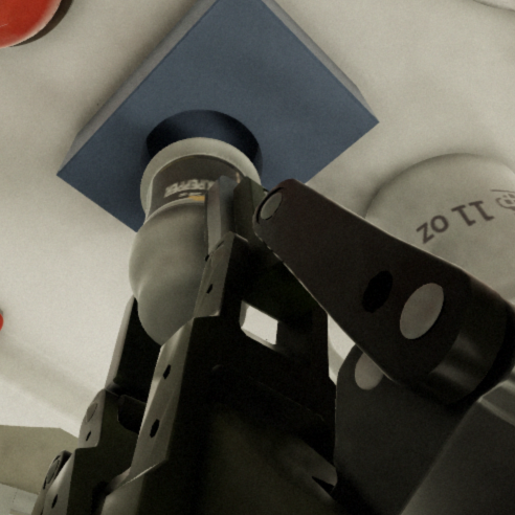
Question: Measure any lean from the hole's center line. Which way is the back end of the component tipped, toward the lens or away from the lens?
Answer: Toward the lens
